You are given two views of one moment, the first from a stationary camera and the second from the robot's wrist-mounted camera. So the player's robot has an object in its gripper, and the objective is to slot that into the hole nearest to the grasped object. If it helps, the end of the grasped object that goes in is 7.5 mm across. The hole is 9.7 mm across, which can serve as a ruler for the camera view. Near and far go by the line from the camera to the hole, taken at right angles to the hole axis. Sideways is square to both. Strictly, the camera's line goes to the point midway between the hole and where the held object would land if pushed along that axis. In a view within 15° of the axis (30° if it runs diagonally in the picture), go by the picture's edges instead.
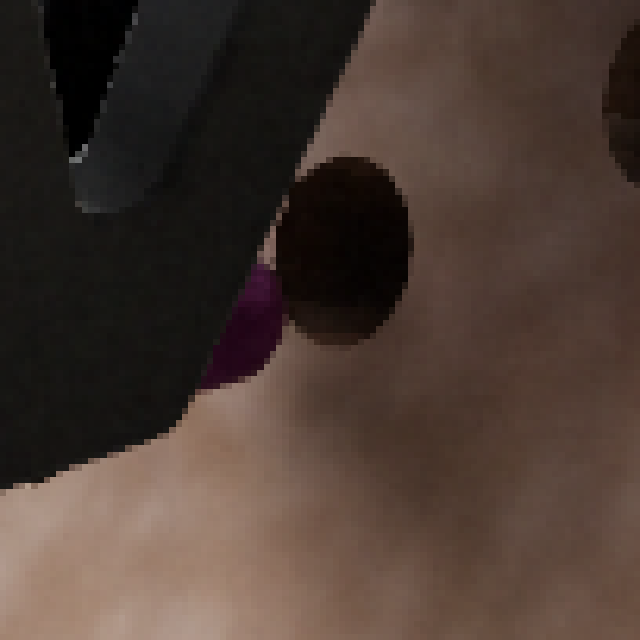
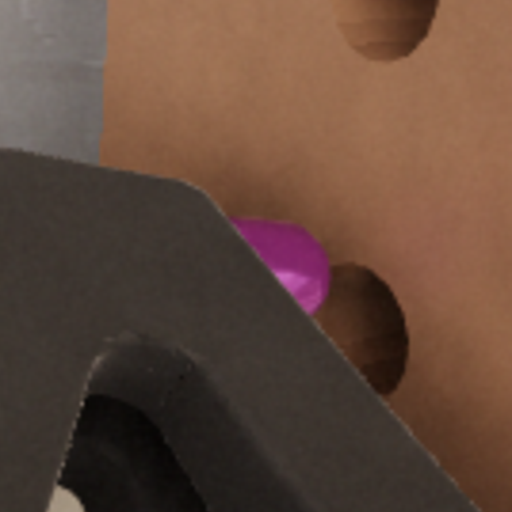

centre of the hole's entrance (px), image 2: (354, 334)
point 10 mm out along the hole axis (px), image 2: (236, 362)
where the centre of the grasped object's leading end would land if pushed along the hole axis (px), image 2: (340, 269)

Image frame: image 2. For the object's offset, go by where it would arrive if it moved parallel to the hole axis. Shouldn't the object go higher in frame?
No
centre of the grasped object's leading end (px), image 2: (308, 276)

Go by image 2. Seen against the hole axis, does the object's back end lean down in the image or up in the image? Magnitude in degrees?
up, 10°
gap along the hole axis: 2.9 mm
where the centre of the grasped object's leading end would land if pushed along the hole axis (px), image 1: (292, 311)
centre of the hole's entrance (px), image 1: (342, 251)
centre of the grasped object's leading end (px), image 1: (251, 307)
